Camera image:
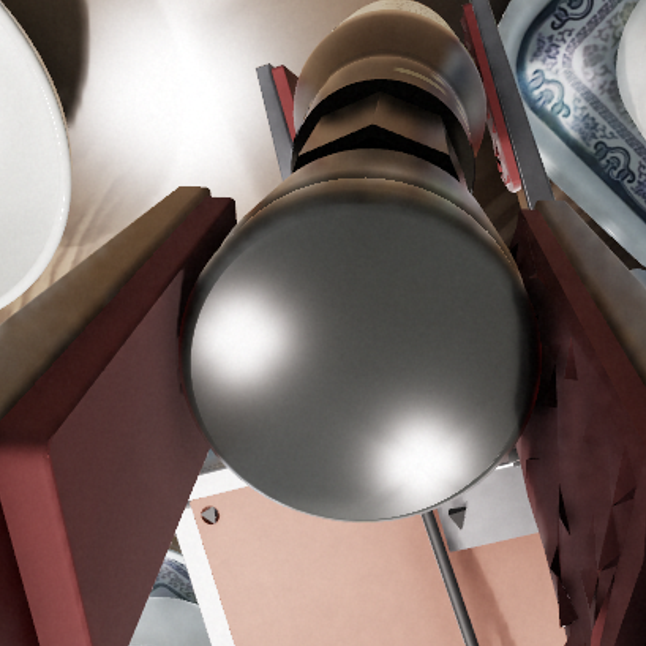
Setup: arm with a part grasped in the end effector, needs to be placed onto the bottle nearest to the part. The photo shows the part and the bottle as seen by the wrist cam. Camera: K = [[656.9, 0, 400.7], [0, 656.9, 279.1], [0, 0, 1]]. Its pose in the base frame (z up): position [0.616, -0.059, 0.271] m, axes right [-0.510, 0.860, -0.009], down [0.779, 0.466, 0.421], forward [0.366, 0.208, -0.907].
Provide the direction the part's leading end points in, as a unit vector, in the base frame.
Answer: [0.13, 0.06, -0.99]
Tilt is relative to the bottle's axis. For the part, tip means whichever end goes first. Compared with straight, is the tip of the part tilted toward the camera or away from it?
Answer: The tip is tilted 8° away from the camera.
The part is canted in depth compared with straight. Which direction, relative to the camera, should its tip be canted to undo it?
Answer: Toward the camera
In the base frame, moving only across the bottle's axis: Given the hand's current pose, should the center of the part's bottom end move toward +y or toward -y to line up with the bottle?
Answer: -y
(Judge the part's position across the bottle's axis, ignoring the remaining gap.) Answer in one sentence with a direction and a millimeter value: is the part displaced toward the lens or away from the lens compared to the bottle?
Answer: It is displaced 4 mm away from the lens.
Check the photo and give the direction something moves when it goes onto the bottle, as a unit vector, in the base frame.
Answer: [0.00, 0.00, -1.00]
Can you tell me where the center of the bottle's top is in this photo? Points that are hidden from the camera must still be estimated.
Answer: [375, 225]
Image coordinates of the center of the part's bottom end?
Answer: [371, 279]
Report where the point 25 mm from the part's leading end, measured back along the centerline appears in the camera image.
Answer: [360, 366]
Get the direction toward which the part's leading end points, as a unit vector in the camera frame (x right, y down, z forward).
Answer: [-0.01, -0.29, 0.96]
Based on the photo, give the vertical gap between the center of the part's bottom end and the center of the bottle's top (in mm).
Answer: 7 mm
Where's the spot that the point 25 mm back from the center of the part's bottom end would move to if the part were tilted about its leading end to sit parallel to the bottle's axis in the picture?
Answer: [357, 402]
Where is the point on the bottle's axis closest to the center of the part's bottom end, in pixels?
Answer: [373, 246]
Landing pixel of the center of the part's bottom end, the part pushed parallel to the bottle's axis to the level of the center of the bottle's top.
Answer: [374, 257]
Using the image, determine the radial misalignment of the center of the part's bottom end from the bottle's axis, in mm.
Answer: 4 mm
